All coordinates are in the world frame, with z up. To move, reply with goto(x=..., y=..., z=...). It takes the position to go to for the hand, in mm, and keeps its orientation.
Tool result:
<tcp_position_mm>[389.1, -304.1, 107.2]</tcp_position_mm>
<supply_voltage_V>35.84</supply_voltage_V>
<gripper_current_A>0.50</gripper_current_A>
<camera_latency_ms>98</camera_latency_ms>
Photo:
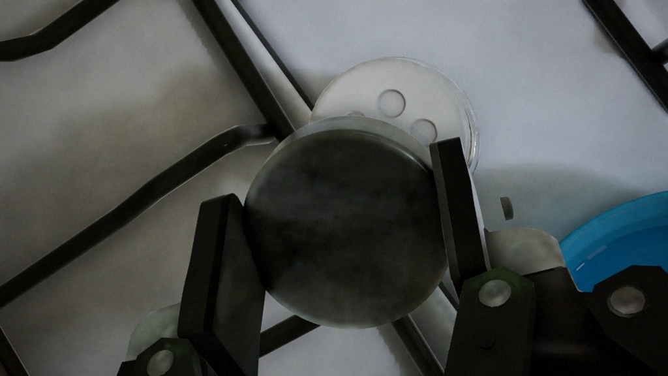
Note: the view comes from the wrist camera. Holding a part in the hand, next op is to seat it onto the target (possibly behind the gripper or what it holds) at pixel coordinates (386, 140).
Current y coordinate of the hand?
-304.1 mm

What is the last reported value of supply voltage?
35.84 V

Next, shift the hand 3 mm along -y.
goto(x=389.1, y=-307.1, z=107.2)
